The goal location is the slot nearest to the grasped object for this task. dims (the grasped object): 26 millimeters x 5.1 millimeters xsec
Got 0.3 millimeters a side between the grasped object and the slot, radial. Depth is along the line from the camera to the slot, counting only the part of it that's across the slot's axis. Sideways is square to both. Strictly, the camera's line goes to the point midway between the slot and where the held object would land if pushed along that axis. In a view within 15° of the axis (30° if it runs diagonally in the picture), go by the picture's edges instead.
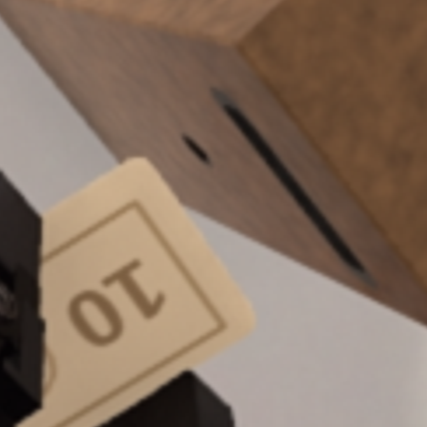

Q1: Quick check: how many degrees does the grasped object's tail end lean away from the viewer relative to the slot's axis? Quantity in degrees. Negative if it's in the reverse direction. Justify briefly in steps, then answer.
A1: If it were straight, the grasped object would be seen about 81° from end-on
It's seen about 97° from end-on
Its tail end leans 97 - 81 = 16° away from the viewer, so its leading end points toward the viewer
So: 16
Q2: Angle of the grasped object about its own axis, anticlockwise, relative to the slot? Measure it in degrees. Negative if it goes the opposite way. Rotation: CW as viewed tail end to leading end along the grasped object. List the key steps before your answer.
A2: Across its leading end, its midline runs from [145, 155] to [261, 320]
Matched to the slot, that would run from [144, 153] to [261, 322]
So it's rolled about 2° clockwise
So: -2
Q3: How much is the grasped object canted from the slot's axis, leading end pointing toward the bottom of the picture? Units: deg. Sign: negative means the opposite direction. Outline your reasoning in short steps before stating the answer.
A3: Leading end at [204, 239]
20 mm back along its center line: [59, 328]
If it were straight, that would be at [77, 360]
The difference has a component of 36.9 px toward the top of the picture
At about 8.85 px/mm, that's 36.9 / 8.85 = 4.2 mm
Its tail end leans asin(4.2 / 20) = 12° that way, so its leading end points toward the bottom of the picture
So: 12
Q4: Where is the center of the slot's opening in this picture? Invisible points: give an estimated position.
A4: [295, 190]
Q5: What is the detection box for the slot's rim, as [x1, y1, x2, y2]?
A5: [225, 105, 363, 272]
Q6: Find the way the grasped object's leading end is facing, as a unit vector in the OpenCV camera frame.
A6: [0.83, -0.54, -0.11]
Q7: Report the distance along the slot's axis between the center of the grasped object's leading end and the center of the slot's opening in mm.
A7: 11.9 mm
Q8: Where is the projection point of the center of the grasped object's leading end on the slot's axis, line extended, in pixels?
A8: [222, 260]
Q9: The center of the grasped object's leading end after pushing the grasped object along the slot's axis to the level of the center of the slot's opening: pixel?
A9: [276, 169]
